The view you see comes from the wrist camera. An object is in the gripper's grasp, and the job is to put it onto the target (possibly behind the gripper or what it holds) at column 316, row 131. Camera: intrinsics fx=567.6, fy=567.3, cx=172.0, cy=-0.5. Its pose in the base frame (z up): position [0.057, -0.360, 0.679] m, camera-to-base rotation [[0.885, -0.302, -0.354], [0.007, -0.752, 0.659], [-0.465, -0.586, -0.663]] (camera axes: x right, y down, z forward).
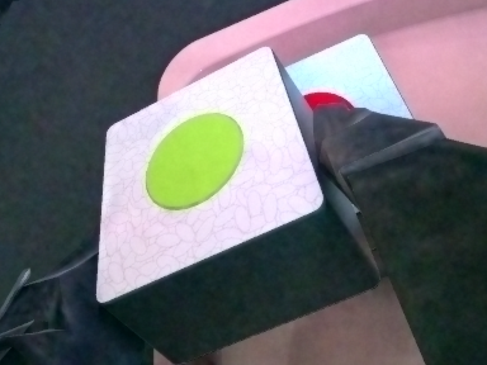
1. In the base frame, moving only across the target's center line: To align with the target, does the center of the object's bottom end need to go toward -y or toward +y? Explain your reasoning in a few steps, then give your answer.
Move to the right ≈ 12.5 mm, along [1.00, 0.01, 0.00]
Move toward the bottom of the picture ≈ -20.7 mm, along [0.01, -1.00, 0.00]
y: 12.5 × 0.01 + -20.7 × -1.0 = 20.8 mm
=> +y

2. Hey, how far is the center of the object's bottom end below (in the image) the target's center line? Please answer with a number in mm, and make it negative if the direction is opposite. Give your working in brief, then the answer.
Lower end at [252, 227], target at [316, 131]
Gap along the axis ≈ 9.3 mm
Pushed straight on, it lands at [270, 243]
Its miss has a component of 101.0 px toward the bottom of the picture
Scale that way ≈ 4.89 px/mm
Offset = 101.0 / 4.89 = 20.7 mm
=> +20.7

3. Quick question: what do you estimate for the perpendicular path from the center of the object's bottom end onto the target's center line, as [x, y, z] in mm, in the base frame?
[12.3, 20.8, 0.0]

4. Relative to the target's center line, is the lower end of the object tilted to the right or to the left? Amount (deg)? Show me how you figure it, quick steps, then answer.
Lower end at [252, 227]
20 mm back along its center line: [196, 162]
If it were straight, that would be at [205, 187]
The difference has a component of 9.8 px to the left
At about 5.75 px/mm, that's 9.8 / 5.75 = 1.7 mm
Its tail end leans asin(1.7 / 20) = 5° that way, so its lower end points to the right
=> 5° right

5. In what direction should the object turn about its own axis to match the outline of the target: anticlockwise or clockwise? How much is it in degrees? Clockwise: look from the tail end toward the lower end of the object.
2° clockwise

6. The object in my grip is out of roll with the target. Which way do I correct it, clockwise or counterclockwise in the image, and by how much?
Clockwise, by 2°.

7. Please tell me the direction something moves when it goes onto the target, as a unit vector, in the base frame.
[0.00, 0.00, -1.00]

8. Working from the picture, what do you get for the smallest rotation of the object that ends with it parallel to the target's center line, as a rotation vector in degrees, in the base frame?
[14, 5, 0]

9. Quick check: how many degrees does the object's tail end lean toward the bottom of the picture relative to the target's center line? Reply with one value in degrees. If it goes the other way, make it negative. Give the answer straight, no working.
-14

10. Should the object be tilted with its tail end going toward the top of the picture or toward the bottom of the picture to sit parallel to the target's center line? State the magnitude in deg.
14° down

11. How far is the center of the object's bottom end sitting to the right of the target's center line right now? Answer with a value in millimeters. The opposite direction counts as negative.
-12.5
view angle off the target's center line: 30°
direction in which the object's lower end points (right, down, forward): [0.53, 0.72, 0.45]
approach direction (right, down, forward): [0.47, 0.59, 0.66]
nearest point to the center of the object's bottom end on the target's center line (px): [302, 110]
